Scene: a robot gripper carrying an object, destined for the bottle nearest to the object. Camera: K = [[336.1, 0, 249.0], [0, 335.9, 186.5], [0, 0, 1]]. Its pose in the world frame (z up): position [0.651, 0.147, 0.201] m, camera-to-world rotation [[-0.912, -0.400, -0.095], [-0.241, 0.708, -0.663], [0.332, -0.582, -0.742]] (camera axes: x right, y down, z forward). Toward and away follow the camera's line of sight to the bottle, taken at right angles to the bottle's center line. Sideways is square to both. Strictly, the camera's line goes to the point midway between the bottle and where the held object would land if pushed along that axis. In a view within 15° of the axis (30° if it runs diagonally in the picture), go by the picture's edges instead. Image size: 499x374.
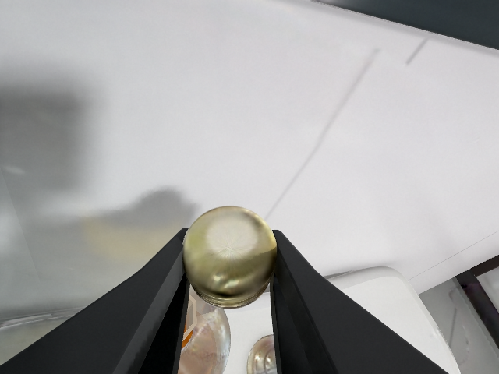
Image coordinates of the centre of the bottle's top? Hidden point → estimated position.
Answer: (169, 313)
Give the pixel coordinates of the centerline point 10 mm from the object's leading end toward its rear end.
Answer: (230, 257)
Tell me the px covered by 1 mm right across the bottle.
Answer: 2.6
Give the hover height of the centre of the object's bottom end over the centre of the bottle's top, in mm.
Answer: 35.0
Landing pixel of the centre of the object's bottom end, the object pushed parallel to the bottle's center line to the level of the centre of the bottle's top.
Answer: (205, 299)
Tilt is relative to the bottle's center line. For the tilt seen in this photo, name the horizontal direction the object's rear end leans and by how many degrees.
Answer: Left, 8°
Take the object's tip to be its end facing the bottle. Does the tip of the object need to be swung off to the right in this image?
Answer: No.
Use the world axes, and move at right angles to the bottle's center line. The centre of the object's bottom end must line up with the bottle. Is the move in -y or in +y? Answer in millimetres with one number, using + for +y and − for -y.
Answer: 10.6
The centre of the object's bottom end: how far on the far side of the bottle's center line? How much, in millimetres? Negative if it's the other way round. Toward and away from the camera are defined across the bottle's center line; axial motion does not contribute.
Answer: 12.6
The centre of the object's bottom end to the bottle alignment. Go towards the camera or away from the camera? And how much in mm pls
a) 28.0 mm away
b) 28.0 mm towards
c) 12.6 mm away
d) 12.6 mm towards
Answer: d
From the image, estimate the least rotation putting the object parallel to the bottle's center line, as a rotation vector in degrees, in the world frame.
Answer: [15, -12, 0]
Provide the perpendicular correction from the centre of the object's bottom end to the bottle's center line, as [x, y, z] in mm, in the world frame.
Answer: [11.8, 10.6, 0.0]
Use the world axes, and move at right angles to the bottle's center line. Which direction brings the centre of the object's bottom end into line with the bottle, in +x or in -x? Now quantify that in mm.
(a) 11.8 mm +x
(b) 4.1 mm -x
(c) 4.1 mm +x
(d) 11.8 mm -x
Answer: a
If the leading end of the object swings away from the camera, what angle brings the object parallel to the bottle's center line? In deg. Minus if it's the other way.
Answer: -17
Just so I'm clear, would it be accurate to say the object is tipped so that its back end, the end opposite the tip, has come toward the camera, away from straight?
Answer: Yes
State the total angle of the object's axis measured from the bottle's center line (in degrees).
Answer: 19
